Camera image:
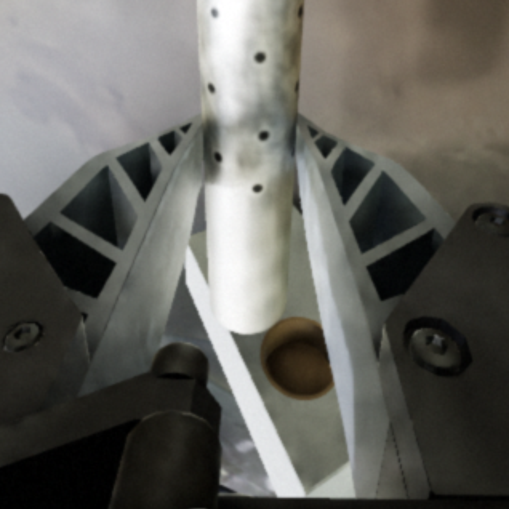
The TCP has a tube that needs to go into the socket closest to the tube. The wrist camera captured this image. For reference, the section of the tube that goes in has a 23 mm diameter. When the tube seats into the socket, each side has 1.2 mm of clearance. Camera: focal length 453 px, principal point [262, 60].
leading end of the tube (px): [248, 297]
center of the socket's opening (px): [300, 355]
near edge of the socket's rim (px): [299, 395]
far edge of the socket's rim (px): [301, 320]
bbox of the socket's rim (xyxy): [263, 320, 337, 395]
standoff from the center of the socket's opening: 35.2 mm
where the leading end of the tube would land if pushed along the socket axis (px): [245, 368]
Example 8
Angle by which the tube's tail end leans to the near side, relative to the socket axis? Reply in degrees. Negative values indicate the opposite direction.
-2
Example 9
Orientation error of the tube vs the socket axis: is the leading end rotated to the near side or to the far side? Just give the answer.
near side
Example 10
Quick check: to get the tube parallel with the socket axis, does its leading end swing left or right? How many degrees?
1° left
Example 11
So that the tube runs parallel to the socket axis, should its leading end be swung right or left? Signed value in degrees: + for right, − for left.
-1
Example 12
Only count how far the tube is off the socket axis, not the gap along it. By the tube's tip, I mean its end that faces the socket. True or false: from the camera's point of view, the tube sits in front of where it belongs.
True
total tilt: 2°
